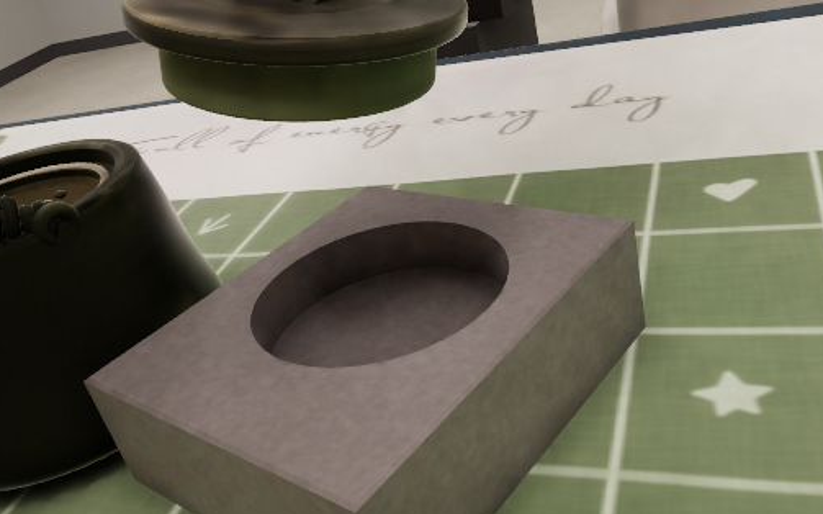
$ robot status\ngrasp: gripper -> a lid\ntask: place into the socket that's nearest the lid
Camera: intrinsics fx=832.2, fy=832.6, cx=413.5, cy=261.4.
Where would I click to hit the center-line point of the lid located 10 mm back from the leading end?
(299, 19)

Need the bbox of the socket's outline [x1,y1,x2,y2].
[251, 221, 508, 367]

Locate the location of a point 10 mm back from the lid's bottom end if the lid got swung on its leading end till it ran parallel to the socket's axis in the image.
(285, 20)

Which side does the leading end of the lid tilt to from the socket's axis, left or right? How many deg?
left, 14°

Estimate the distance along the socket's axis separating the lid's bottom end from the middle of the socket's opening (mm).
54.5 mm

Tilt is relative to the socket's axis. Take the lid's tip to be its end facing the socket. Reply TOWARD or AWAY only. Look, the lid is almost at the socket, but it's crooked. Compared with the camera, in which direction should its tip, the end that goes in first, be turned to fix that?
TOWARD

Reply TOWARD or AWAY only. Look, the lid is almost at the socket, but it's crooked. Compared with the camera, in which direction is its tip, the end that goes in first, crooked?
AWAY

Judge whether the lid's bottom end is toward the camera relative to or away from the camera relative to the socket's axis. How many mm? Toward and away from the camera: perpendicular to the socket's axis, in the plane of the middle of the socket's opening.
toward, 13.7 mm

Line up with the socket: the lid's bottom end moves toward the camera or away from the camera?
away

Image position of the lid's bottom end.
(301, 74)

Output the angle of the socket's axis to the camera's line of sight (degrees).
61°

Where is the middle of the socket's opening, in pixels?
(378, 285)

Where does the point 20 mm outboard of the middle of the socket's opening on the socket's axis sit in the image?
(355, 208)

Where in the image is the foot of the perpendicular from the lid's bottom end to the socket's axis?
(311, 53)

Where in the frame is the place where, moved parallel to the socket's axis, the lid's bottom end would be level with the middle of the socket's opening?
(374, 319)

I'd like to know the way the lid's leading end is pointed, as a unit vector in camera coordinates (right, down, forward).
[-0.03, 0.86, 0.51]

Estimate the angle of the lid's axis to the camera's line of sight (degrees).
72°
